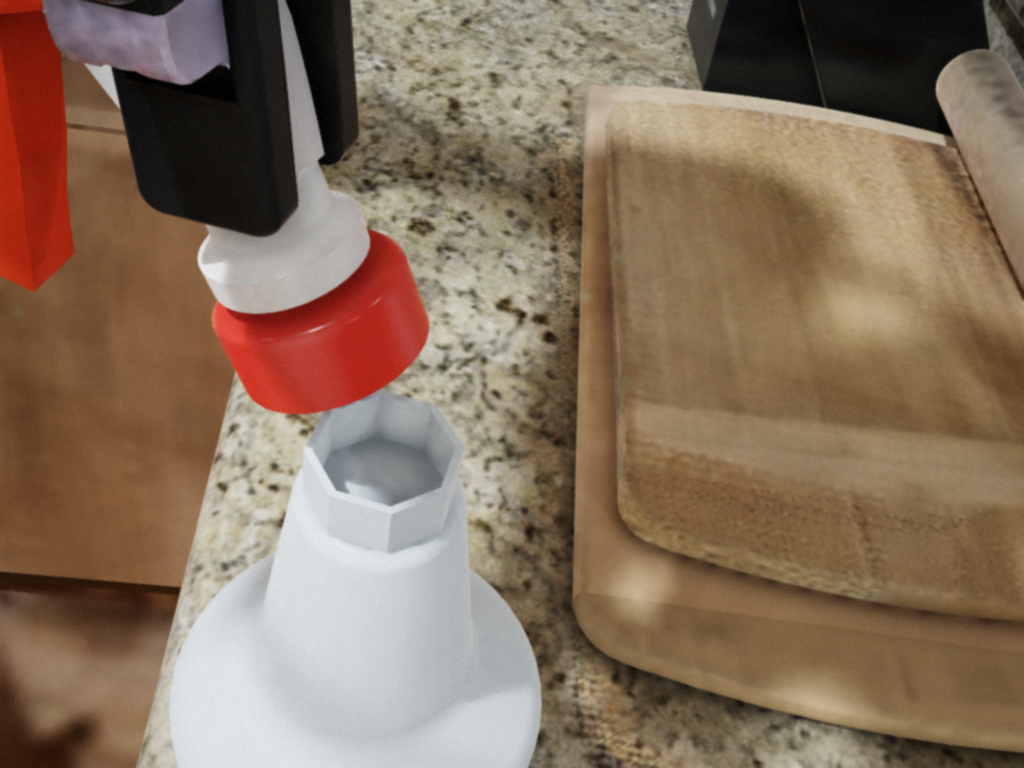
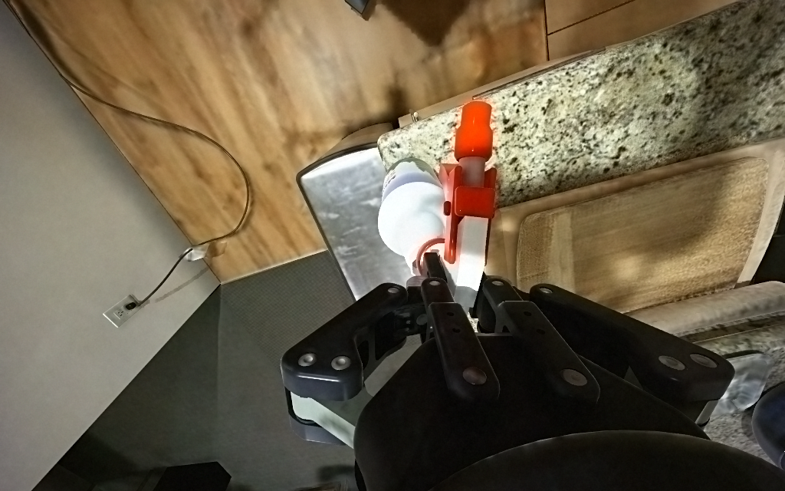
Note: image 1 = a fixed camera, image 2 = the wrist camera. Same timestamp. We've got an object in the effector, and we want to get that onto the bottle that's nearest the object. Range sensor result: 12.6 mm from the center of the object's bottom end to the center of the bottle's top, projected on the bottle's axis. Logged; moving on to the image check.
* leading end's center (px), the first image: [336, 348]
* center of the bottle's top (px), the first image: [385, 448]
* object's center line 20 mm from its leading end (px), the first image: [292, 250]
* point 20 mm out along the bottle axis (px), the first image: [393, 368]
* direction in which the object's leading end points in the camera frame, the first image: [0.24, 0.75, 0.61]
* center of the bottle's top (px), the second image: [426, 266]
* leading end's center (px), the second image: [438, 260]
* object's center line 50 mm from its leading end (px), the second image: [453, 271]
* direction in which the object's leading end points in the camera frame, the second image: [0.01, -0.06, 1.00]
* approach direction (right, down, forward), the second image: [0.00, -0.46, 0.89]
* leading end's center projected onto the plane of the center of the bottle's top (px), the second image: [436, 252]
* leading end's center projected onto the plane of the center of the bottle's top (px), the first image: [333, 398]

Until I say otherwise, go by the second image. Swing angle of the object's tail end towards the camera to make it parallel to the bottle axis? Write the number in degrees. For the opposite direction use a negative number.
-23.4

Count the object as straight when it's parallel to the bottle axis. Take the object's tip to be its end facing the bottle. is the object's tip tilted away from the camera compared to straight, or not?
yes

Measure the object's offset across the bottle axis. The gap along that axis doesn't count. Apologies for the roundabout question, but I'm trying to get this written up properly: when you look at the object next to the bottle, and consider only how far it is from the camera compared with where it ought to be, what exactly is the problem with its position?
It's too close to the camera

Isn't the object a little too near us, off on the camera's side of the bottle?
Yes
